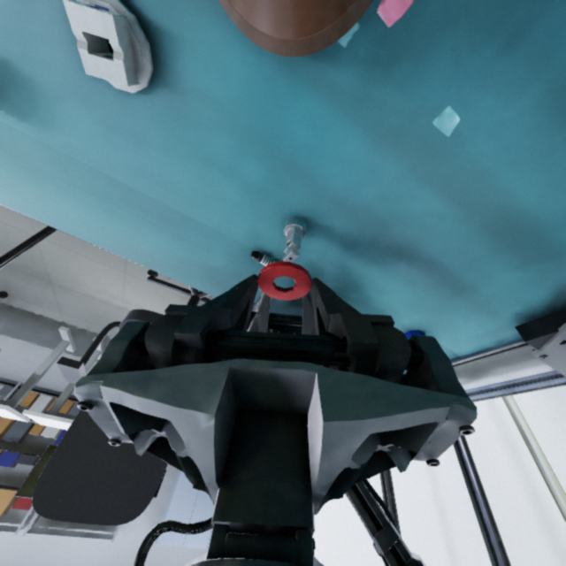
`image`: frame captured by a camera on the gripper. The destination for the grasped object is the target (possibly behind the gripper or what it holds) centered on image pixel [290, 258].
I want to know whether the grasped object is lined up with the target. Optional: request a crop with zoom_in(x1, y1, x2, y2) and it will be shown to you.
zoom_in(240, 230, 340, 330)
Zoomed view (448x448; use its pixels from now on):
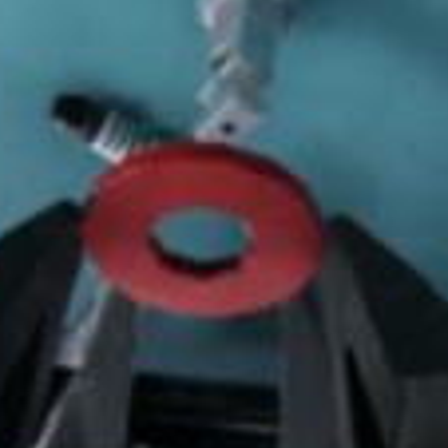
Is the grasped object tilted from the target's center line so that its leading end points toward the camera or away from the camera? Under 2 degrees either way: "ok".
Toward
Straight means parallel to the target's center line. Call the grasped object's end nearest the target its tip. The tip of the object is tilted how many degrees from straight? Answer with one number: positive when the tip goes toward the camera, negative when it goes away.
+3°
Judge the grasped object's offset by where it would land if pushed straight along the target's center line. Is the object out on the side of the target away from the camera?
Yes
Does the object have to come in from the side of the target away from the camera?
Yes
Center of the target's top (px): [228, 128]
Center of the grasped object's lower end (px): [202, 225]
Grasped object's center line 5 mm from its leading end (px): [200, 246]
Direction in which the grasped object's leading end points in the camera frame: [0.07, -0.76, 0.64]
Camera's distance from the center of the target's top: 20.0 cm
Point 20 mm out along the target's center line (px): [218, 199]
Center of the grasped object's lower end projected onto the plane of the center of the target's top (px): [216, 135]
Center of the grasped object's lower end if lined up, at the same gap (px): [215, 218]
